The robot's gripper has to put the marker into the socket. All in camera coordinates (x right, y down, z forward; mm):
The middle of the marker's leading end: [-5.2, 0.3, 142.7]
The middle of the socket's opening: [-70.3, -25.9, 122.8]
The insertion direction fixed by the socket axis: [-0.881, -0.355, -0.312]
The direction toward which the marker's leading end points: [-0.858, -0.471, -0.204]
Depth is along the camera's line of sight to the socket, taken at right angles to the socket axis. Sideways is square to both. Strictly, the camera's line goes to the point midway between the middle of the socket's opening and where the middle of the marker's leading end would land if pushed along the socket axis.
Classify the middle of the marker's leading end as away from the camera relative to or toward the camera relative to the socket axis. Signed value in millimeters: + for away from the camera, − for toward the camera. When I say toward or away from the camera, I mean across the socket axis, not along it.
-3.0

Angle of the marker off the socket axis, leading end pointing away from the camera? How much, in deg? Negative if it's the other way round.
6

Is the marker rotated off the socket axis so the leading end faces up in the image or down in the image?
up
